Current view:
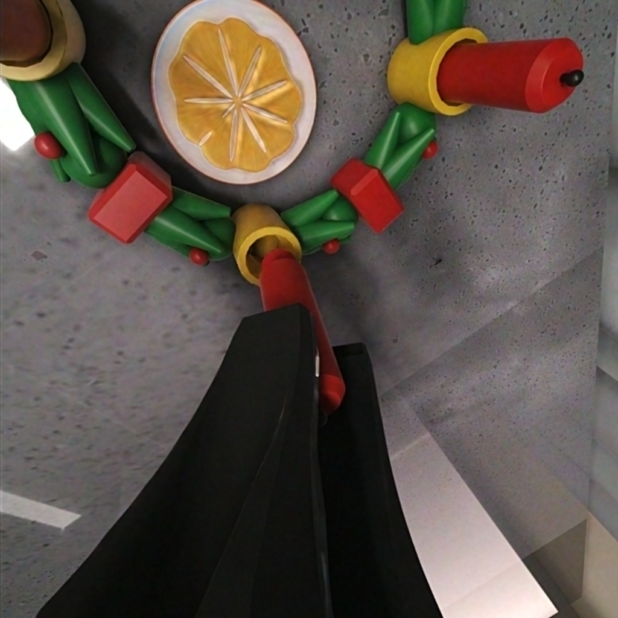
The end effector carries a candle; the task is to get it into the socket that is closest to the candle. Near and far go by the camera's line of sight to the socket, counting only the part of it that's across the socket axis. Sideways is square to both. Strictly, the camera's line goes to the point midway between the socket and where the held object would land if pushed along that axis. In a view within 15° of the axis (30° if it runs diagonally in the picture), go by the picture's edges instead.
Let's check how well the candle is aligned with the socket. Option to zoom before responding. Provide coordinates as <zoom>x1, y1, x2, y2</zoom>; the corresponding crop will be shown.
<zoom>210, 210, 330, 330</zoom>
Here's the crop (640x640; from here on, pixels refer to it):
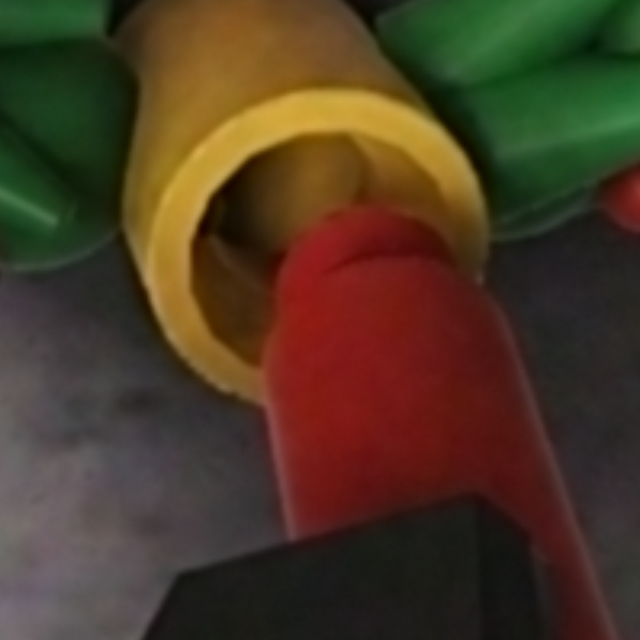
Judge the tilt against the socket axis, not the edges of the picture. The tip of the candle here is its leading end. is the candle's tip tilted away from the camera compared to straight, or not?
no
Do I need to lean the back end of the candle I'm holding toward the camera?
Yes.
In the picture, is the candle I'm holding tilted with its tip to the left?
No
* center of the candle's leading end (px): (364, 275)
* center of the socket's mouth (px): (324, 258)
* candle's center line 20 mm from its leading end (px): (413, 461)
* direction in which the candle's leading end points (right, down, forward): [-0.21, -0.65, 0.73]
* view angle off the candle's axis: 35°
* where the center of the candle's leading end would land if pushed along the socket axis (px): (350, 250)
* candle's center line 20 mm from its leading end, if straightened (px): (452, 421)
